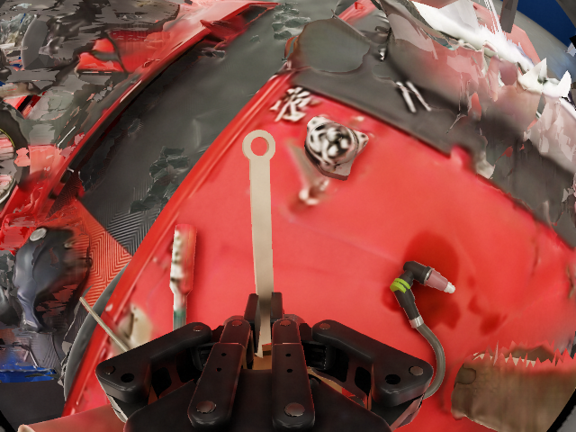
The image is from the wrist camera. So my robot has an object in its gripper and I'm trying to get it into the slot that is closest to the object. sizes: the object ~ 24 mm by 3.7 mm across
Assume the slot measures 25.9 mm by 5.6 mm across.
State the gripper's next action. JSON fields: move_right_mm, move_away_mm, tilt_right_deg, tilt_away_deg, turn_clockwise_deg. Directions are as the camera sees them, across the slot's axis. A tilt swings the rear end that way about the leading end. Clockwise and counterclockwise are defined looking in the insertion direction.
{"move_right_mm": 1.5, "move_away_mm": 3.0, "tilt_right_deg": -8, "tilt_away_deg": -1, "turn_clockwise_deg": 22}
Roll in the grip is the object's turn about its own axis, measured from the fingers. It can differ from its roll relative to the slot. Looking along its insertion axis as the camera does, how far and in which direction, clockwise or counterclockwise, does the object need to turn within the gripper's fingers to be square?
It needs to turn 22° clockwise in the fingers.
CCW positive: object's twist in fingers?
+22°
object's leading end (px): [269, 354]
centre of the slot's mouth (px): [270, 352]
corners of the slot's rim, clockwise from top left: [254, 351], [288, 348], [288, 353], [253, 356]
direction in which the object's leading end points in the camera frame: [0.02, 0.98, 0.18]
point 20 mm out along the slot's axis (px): [265, 332]
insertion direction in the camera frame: [0.16, 0.96, 0.22]
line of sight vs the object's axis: 49 degrees
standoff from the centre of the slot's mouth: 1 mm
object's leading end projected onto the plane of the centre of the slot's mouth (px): [269, 355]
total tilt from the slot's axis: 8 degrees
